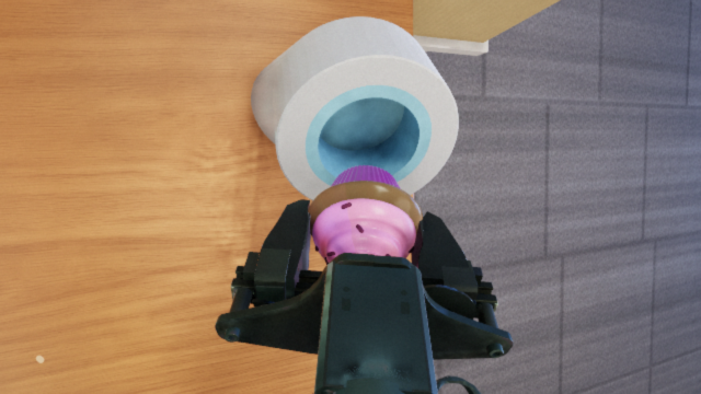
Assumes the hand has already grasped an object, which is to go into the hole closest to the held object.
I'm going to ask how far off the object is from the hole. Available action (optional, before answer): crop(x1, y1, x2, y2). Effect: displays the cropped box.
crop(230, 40, 500, 310)
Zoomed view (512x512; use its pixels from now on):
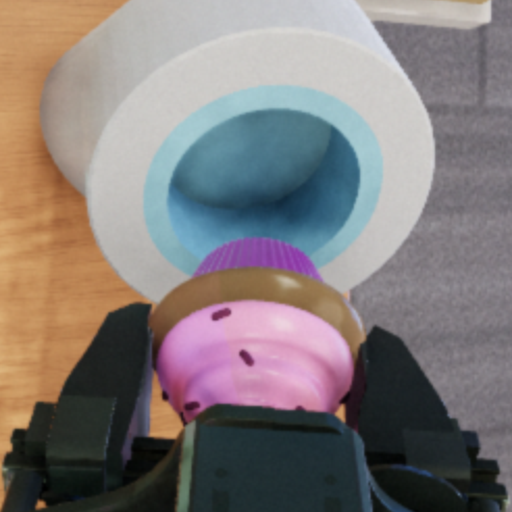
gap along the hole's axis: 23.0 mm
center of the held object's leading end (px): (257, 278)
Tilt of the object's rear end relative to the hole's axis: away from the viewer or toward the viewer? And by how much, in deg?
away, 0.2°
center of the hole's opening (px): (264, 196)
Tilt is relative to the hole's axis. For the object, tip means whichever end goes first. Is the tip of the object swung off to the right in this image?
Yes.
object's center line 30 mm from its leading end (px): (254, 370)
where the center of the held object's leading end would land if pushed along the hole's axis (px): (241, 224)
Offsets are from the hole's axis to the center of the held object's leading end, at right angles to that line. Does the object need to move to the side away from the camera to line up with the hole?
No
